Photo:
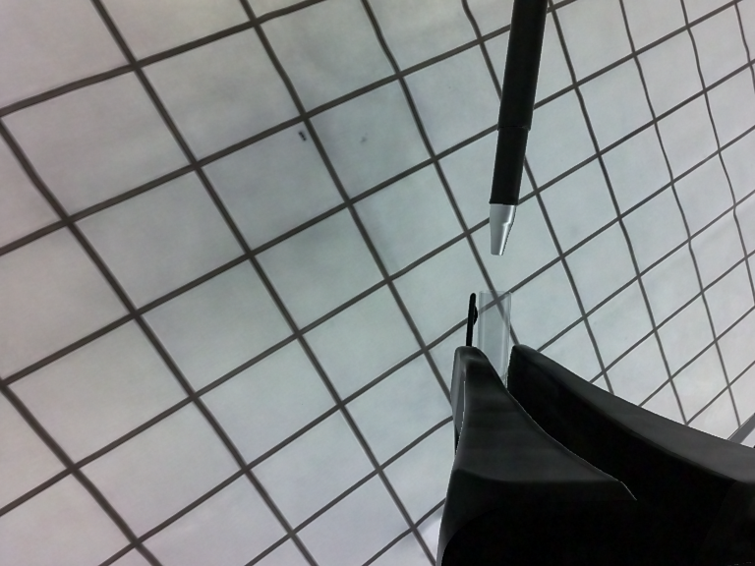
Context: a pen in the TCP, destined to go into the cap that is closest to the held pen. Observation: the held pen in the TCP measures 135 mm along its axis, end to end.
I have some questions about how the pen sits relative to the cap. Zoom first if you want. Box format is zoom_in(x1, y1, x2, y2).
zoom_in(420, 160, 600, 340)
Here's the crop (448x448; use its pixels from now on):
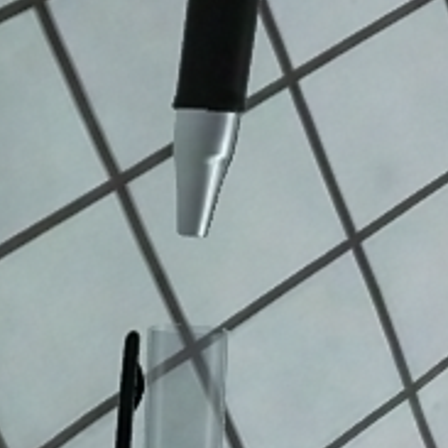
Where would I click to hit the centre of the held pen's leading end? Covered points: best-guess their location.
(191, 236)
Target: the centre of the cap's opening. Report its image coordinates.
(187, 329)
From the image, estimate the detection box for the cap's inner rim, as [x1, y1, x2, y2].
[150, 324, 225, 333]
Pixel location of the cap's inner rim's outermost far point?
(187, 325)
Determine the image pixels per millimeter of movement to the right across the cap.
8.4
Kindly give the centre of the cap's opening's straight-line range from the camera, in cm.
11.9 cm
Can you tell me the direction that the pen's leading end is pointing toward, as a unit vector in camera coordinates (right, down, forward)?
[-0.07, 0.98, 0.19]
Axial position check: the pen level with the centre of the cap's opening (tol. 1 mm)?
no
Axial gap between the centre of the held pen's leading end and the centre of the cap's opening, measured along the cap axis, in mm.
11.6 mm
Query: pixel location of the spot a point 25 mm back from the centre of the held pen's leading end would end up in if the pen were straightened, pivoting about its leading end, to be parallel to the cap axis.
(201, 30)
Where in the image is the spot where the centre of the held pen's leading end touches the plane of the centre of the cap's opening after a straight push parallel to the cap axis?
(187, 329)
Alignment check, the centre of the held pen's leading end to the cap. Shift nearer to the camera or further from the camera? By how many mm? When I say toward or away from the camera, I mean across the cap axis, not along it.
Can't tell exactly from this view: probably between 5.0 mm nearer and 7.0 mm further. A closer look or another angle would help.
